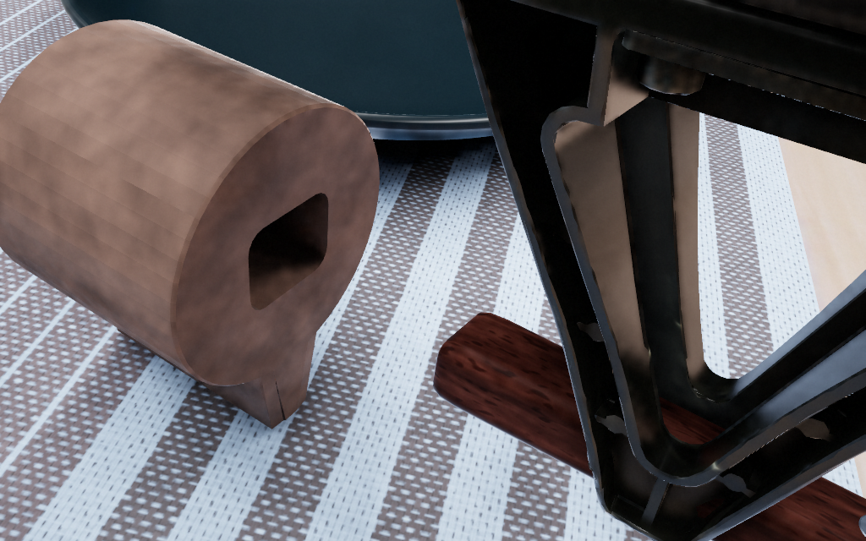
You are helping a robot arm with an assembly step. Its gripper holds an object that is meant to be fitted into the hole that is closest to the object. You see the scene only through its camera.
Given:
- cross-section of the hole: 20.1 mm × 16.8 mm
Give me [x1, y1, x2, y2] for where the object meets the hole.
[250, 120, 670, 540]
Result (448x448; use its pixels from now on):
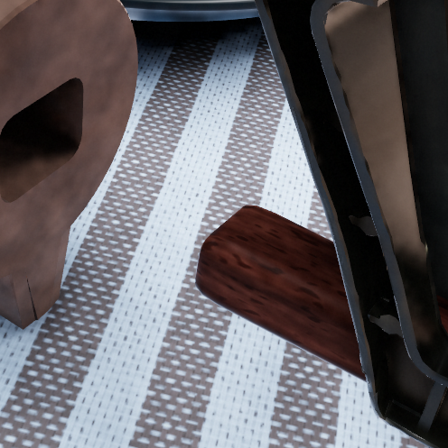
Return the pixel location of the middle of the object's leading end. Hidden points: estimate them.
[218, 243]
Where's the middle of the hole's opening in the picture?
[42, 139]
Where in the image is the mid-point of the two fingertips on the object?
[443, 393]
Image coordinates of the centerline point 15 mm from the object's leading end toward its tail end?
[307, 289]
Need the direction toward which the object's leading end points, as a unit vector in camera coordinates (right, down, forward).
[-0.83, -0.40, 0.40]
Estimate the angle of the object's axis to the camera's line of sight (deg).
70.4 degrees
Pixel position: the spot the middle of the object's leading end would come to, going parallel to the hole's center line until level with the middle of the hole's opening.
[46, 151]
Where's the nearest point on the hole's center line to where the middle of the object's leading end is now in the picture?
[218, 231]
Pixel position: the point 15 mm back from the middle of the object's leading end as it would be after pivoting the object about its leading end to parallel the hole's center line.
[307, 290]
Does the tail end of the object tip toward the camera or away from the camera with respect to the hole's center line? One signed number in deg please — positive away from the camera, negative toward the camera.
-1.4
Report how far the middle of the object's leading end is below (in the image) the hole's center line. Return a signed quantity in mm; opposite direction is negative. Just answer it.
+1.5
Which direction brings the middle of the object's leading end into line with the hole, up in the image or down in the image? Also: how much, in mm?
up, 1.5 mm
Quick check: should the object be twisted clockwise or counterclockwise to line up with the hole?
counterclockwise
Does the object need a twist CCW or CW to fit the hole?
It needs a 6.6° twist CCW.
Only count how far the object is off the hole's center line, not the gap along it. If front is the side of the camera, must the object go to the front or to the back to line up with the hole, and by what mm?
To the front, 2.6 mm.
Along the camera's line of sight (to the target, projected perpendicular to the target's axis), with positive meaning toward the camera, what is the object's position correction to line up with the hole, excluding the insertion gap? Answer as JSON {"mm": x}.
{"mm": 2.6}
